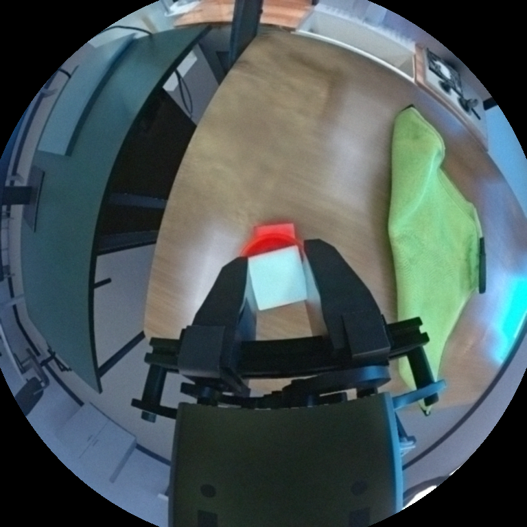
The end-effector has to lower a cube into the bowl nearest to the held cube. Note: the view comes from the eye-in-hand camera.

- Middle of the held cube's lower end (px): [278, 272]
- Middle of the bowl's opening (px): [274, 272]
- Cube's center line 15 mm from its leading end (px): [278, 276]
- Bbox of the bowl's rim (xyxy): [240, 237, 309, 304]
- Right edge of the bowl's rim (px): [309, 272]
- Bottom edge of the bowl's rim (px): [274, 304]
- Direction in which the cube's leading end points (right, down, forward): [0.08, -0.08, 0.99]
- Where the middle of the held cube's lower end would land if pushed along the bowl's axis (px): [278, 267]
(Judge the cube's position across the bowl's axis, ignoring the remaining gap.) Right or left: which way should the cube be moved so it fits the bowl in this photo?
left
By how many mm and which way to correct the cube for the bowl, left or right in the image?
2.3 mm left
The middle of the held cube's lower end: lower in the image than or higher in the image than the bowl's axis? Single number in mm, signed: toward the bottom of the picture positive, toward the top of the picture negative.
-3.1
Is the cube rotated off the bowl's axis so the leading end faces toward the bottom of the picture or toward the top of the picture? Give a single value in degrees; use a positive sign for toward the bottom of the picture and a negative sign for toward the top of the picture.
7
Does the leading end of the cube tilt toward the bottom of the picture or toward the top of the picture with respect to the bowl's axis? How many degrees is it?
7° down
